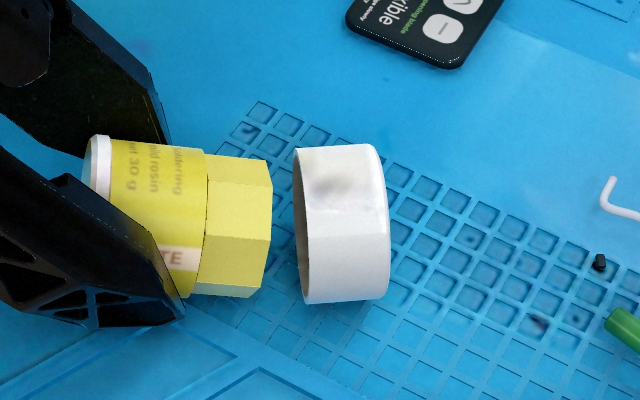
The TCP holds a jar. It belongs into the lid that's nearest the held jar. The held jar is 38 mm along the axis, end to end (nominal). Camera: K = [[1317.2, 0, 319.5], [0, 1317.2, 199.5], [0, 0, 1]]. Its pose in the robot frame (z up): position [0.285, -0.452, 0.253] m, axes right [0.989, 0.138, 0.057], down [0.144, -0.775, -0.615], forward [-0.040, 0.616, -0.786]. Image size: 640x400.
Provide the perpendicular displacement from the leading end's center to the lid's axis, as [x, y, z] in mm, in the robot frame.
[0.0, -0.1, 0.0]

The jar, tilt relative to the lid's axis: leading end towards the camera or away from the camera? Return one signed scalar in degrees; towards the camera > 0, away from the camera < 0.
-9

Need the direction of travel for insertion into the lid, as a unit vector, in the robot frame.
[0.97, 0.25, 0.02]

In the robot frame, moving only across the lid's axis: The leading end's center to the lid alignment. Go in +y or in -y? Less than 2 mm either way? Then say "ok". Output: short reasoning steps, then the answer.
Move down in the image ≈ 0.0 mm, along [0.22, -0.77, -0.59]
Move away from the camera ≈ -0.1 mm, along [-0.13, 0.58, -0.80]
y: 0.0 × -0.77 + -0.1 × 0.58 = -0.1 mm
So: ok

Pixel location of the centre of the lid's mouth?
[300, 226]

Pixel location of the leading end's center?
[257, 229]

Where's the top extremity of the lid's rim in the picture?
[295, 154]

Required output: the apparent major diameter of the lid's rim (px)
144 px

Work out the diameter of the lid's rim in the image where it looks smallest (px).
12 px

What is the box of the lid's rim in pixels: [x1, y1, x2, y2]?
[292, 154, 308, 297]

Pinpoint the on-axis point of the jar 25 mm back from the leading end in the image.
[143, 218]

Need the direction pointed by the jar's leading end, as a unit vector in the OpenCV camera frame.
[0.96, 0.10, 0.24]

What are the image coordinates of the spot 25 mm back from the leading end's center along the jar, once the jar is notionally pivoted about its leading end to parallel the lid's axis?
[142, 237]

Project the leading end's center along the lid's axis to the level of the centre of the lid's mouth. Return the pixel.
[300, 226]
